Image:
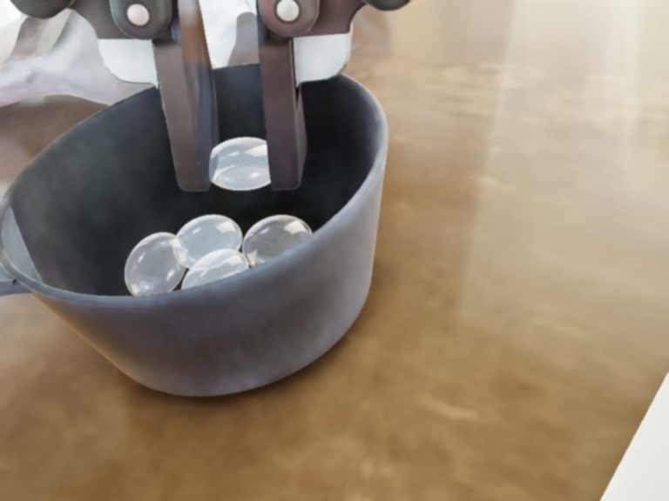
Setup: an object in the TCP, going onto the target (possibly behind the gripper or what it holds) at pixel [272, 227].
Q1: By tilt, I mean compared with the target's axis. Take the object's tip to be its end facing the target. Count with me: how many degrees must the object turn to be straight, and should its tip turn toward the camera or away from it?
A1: 5.8 degrees, away from the camera.

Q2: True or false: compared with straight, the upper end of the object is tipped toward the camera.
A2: False

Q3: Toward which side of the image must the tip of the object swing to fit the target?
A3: Right

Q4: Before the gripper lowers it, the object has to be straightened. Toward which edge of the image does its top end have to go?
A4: Left

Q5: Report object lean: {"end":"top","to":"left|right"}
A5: {"end":"top","to":"right"}

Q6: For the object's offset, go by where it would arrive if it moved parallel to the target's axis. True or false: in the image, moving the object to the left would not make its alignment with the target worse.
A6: False

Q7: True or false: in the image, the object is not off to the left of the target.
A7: False

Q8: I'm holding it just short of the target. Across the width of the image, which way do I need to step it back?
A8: To the right.
